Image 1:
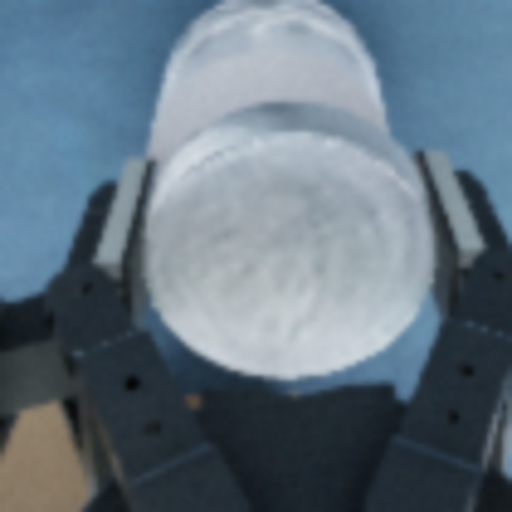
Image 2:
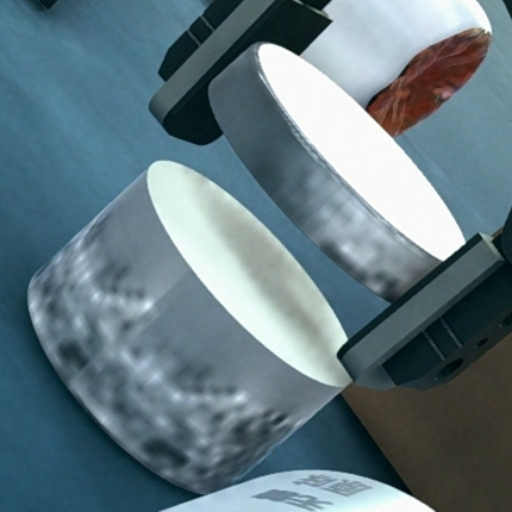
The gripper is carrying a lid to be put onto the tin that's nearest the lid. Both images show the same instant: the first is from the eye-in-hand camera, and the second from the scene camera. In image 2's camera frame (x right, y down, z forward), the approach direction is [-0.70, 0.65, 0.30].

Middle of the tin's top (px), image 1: [269, 160]
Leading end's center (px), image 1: [288, 224]
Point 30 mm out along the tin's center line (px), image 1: [268, 243]
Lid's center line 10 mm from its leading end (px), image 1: [290, 255]
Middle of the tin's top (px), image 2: [253, 271]
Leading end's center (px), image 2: [319, 194]
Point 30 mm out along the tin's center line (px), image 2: [363, 171]
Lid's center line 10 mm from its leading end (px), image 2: [355, 159]
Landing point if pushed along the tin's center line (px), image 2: [249, 257]
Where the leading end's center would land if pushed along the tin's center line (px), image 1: [287, 173]
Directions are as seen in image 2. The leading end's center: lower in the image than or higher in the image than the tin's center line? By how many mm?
2.5 mm higher
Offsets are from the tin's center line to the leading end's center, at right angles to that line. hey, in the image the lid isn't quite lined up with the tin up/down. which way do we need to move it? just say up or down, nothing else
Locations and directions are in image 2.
down
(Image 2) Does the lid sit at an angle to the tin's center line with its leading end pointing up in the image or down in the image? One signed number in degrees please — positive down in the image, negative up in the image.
1
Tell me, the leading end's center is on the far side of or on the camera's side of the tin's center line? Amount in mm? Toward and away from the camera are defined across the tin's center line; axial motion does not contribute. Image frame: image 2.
4.9 mm to the far side
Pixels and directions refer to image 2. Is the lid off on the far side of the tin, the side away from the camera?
Yes
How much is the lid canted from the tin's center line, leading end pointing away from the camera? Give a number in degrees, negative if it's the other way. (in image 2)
0
